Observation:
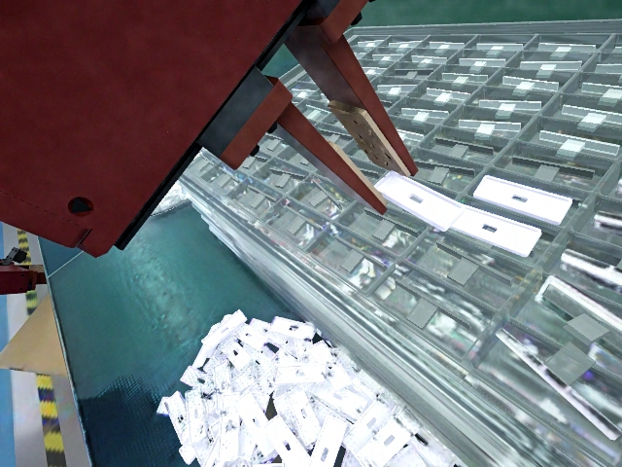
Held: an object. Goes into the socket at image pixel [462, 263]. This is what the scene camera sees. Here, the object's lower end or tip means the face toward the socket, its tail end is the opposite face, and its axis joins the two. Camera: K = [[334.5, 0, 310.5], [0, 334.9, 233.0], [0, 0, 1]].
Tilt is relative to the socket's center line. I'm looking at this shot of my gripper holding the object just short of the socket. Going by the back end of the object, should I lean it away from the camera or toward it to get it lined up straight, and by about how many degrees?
Away from the camera, 5°
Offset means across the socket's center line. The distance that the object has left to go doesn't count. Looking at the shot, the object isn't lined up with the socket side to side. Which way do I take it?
Right
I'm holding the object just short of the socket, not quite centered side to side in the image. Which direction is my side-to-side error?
Leftward.
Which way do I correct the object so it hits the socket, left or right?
right
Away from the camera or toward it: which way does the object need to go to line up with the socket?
toward
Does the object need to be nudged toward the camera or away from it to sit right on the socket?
Toward it
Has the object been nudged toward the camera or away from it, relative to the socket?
Away from it
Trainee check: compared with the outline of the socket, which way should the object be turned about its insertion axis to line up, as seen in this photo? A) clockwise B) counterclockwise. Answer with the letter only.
B
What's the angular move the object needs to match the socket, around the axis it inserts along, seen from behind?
5 degrees counterclockwise
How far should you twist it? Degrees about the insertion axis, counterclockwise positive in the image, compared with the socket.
+5
